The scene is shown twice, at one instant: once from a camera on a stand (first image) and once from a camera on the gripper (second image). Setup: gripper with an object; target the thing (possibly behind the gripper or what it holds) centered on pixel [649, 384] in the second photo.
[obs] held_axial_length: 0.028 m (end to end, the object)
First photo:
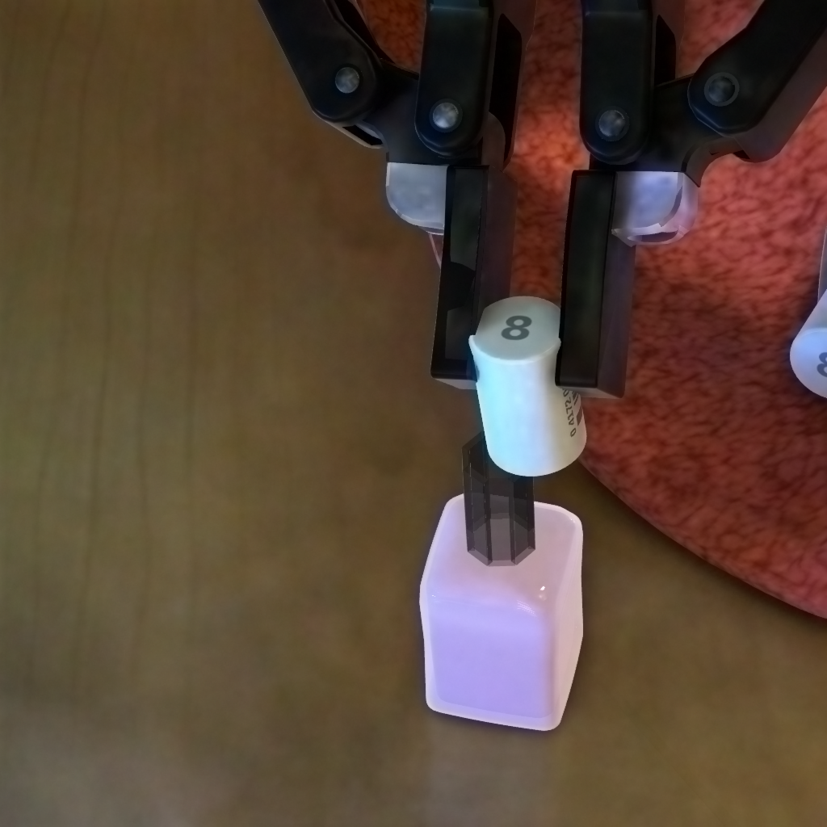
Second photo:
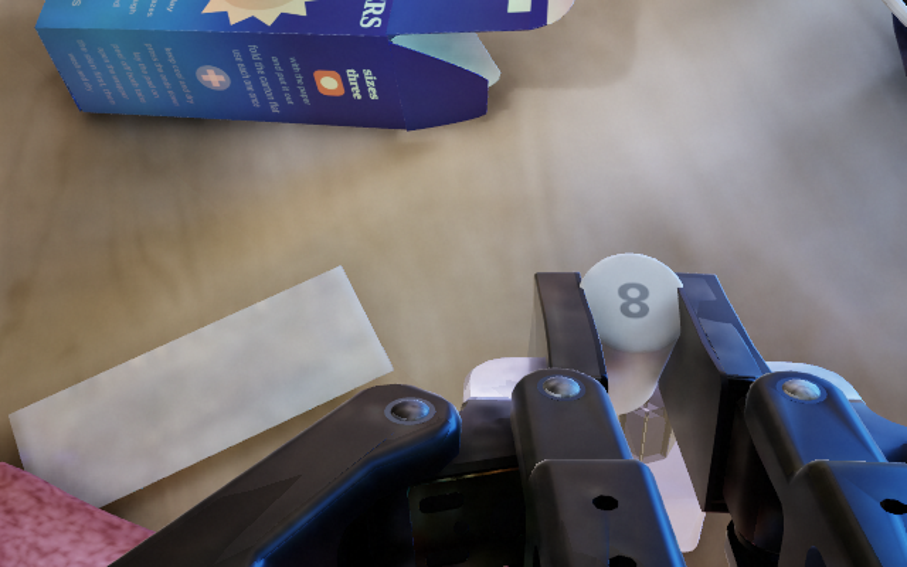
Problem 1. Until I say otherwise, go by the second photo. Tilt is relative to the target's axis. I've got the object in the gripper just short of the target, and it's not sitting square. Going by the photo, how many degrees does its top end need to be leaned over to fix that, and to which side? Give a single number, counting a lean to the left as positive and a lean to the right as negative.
7°
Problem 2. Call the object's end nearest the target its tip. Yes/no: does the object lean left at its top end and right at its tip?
no
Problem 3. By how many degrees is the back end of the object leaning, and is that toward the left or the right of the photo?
7°, toward the right.
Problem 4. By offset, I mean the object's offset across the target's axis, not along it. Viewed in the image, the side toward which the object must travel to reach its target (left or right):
Right
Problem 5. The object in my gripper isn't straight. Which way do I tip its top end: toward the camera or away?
Away from the camera.
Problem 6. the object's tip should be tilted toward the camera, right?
yes
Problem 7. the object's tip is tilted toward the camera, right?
no
